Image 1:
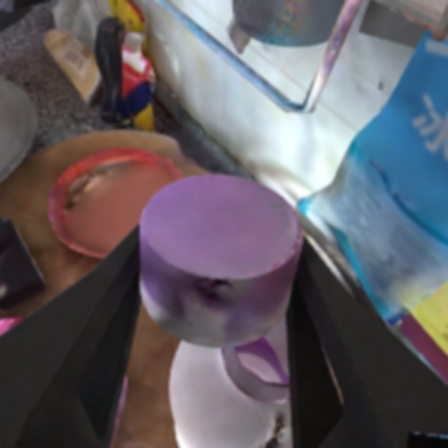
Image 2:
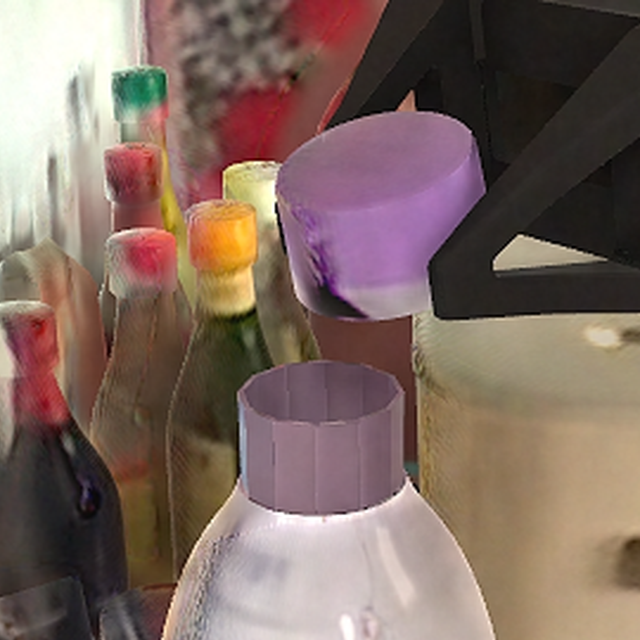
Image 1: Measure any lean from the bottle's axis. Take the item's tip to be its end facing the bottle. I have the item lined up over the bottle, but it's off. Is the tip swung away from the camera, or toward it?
Toward the camera.
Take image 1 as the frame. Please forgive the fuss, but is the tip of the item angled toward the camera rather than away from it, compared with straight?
Yes
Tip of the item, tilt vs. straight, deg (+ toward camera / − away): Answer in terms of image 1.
15°
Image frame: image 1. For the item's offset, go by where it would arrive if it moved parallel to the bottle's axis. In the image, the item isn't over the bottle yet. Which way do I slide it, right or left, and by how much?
Right, 27.2 mm
